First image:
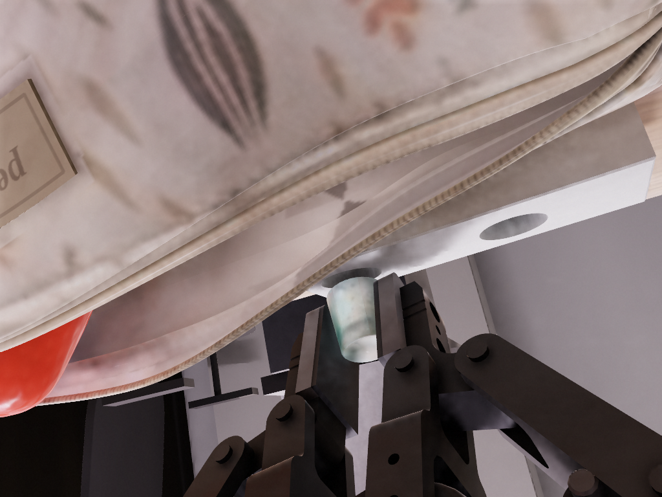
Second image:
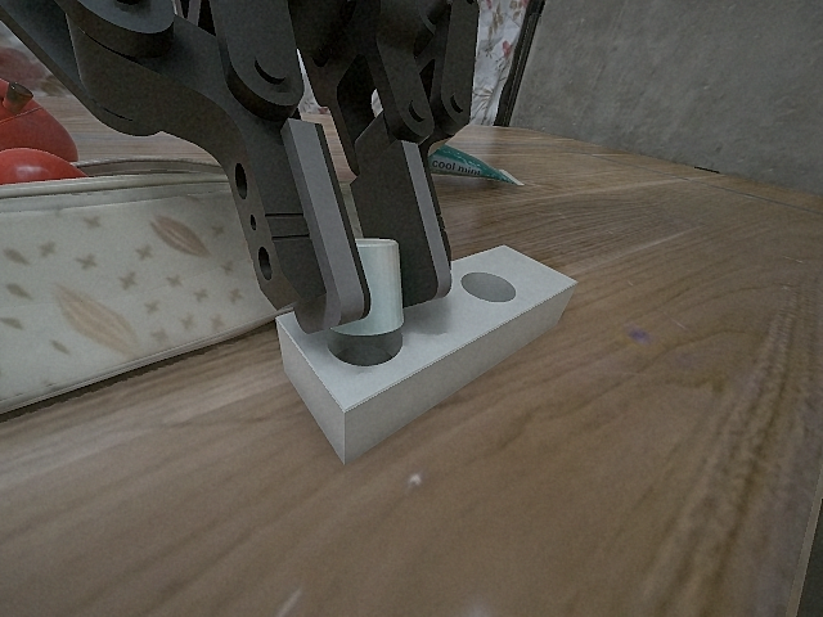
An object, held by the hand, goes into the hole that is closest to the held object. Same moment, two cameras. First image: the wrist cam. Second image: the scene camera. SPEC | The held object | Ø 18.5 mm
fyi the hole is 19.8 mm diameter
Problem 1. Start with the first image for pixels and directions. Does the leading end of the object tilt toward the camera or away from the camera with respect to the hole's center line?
away

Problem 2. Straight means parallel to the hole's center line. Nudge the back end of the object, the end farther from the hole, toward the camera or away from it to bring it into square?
Away from it

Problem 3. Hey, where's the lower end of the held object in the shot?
(355, 294)

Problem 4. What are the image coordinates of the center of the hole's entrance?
(351, 278)

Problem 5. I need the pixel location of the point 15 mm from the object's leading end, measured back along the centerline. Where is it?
(365, 335)

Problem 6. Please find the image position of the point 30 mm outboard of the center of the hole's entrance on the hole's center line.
(372, 372)

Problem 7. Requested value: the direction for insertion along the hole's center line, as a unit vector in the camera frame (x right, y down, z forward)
[-0.20, -0.93, 0.31]

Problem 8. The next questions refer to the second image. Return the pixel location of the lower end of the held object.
(366, 321)

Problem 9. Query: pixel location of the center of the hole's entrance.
(365, 338)

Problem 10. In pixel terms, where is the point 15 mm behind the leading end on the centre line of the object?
(364, 262)

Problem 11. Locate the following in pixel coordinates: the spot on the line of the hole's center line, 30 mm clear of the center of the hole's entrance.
(370, 229)

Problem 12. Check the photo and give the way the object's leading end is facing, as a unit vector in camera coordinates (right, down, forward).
[-0.01, 0.96, 0.29]

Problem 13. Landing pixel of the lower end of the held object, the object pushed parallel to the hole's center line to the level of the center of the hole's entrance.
(365, 338)

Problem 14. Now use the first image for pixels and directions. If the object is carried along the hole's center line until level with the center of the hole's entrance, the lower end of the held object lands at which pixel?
(351, 278)
